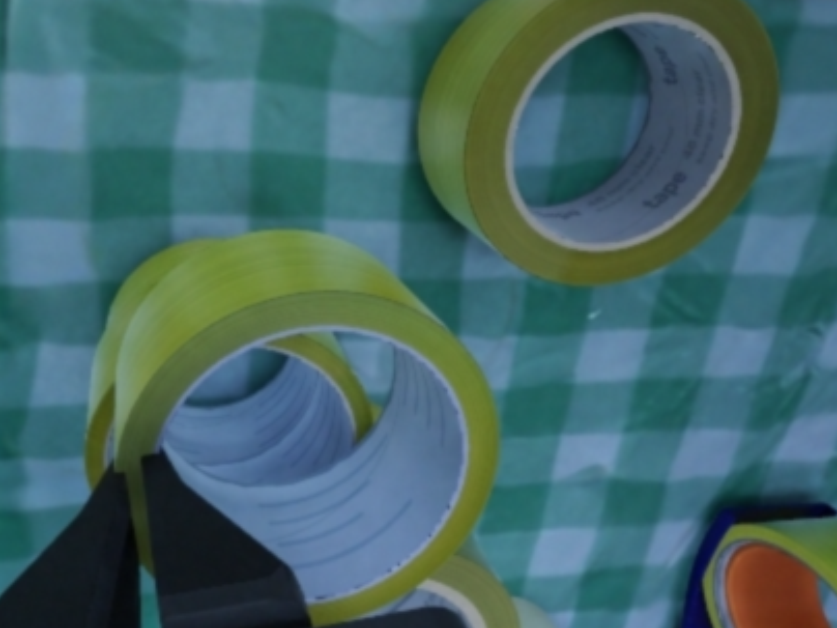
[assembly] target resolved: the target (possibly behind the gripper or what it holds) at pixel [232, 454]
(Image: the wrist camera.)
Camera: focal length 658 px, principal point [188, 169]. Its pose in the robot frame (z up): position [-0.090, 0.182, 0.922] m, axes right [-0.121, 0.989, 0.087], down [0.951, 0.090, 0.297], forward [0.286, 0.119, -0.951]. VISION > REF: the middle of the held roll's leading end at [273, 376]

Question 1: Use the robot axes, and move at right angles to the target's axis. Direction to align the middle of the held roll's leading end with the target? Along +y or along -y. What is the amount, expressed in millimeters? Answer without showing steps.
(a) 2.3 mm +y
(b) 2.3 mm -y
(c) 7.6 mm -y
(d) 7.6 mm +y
c
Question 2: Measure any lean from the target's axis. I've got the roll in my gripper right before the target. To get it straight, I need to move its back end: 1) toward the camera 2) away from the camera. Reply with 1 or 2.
2
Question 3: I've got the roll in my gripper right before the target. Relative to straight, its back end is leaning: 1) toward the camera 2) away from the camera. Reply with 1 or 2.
1
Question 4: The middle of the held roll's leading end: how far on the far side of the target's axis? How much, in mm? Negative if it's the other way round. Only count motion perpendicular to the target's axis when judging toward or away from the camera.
-25.4
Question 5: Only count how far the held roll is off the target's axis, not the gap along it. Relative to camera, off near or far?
Near
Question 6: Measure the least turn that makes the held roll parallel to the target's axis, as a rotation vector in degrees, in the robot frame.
[0, 3, 0]
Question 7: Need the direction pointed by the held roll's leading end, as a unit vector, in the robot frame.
[0.05, 0.00, -1.00]
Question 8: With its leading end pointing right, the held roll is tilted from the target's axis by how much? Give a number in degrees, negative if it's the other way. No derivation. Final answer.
-1
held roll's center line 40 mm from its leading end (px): [311, 470]
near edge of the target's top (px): [195, 330]
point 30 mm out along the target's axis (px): [249, 534]
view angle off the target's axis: 42°
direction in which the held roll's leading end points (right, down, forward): [-0.10, -0.25, 0.96]
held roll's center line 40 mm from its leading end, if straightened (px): [308, 477]
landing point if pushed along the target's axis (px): [271, 371]
